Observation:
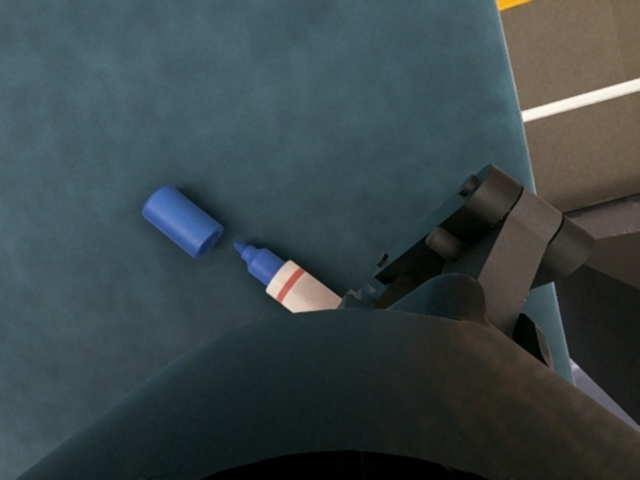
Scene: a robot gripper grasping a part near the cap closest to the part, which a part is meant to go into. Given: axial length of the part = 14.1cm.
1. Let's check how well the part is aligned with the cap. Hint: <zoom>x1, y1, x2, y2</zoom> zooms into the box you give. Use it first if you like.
<zoom>170, 160, 300, 290</zoom>
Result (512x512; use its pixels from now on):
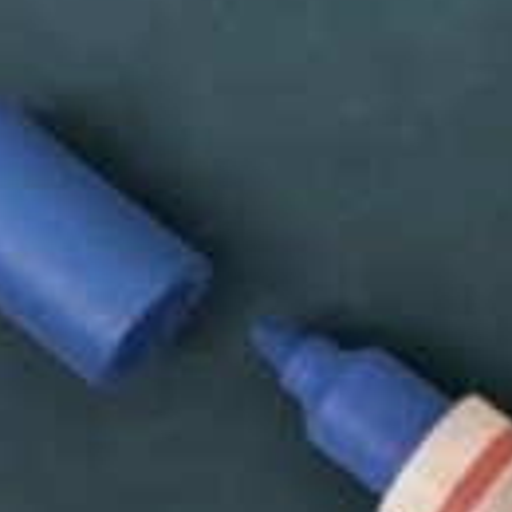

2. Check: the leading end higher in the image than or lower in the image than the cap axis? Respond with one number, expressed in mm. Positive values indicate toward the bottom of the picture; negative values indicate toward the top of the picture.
-7.3

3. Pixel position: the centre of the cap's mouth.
(156, 327)

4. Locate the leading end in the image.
(255, 325)

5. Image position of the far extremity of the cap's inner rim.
(167, 334)

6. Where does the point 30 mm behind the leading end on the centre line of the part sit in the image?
(457, 479)

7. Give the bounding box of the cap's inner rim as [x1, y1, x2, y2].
[114, 280, 197, 374]

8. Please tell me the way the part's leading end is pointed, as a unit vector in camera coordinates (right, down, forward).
[-0.80, -0.59, 0.13]

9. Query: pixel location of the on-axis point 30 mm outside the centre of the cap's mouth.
(358, 490)

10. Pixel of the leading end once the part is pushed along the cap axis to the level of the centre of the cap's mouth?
(200, 280)

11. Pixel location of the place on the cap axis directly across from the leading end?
(212, 372)
